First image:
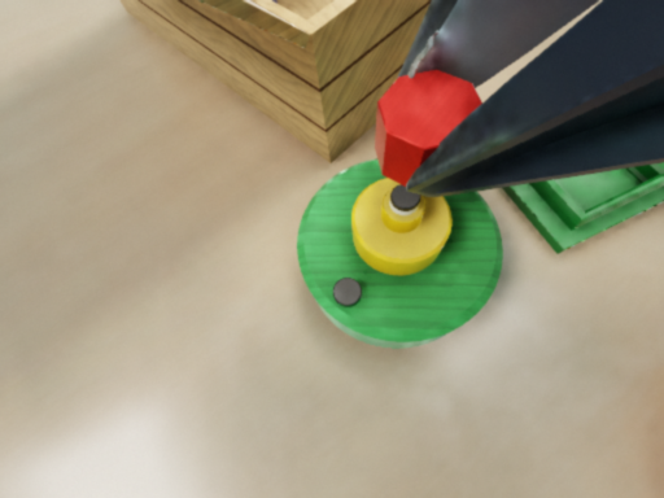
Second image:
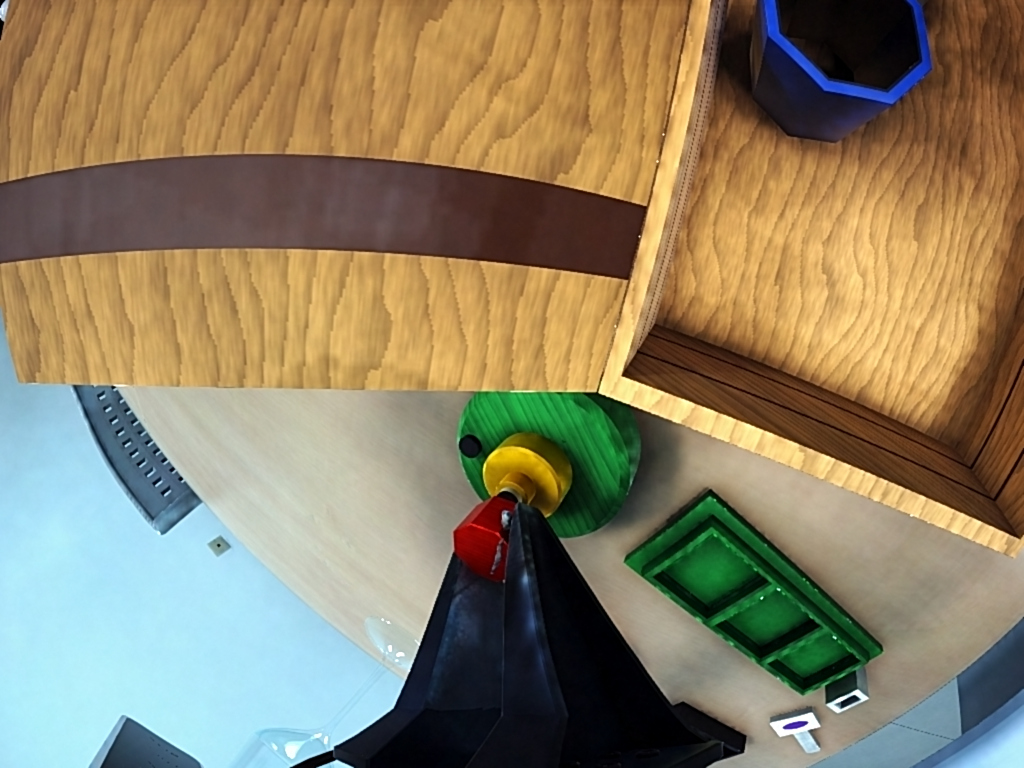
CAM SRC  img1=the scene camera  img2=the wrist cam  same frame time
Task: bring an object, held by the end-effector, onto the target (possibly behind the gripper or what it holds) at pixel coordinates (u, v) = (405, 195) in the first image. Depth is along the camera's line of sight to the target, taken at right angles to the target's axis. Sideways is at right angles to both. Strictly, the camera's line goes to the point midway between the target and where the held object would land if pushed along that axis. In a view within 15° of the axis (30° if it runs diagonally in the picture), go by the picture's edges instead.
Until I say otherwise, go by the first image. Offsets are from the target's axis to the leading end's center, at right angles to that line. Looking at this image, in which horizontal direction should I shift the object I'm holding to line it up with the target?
To the left.
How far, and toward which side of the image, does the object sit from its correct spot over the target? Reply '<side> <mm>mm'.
right 0.7mm
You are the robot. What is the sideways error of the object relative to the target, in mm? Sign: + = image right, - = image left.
+0.7 mm
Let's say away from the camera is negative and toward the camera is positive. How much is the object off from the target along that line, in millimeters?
-5.5 mm
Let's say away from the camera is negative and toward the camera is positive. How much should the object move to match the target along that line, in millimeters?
+5.5 mm
